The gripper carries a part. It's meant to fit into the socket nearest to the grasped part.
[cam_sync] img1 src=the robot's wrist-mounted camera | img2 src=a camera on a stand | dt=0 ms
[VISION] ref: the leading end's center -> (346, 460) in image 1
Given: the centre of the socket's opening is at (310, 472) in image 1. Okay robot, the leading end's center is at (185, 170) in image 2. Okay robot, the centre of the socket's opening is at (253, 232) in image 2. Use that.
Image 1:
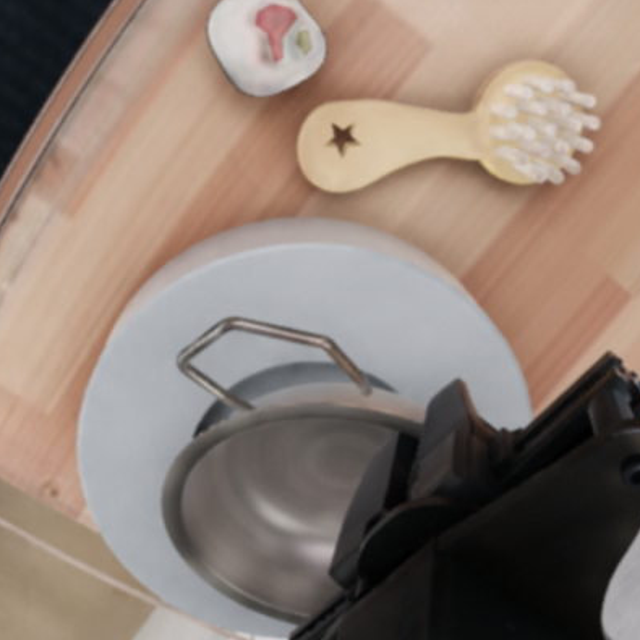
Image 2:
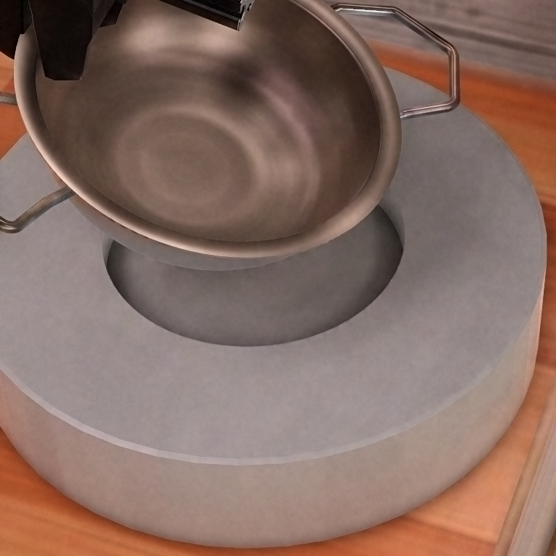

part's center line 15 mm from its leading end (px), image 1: (342, 498)
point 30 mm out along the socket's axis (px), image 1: (318, 528)
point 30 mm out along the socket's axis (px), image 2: (247, 145)
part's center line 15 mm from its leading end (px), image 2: (198, 132)
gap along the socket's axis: 17 mm
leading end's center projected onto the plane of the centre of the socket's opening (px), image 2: (189, 218)
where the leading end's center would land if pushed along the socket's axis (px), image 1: (340, 431)

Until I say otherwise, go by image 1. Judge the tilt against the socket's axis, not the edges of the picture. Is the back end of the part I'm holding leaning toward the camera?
No.

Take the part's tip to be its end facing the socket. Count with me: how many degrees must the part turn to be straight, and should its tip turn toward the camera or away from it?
13 degrees, away from the camera.

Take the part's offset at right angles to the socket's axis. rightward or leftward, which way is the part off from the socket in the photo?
rightward

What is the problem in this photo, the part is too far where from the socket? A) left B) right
B

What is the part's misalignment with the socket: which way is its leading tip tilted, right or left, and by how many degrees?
Right, 14 degrees

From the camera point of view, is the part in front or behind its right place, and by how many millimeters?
In front, 13 mm

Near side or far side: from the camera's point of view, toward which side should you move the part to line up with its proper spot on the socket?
Far side
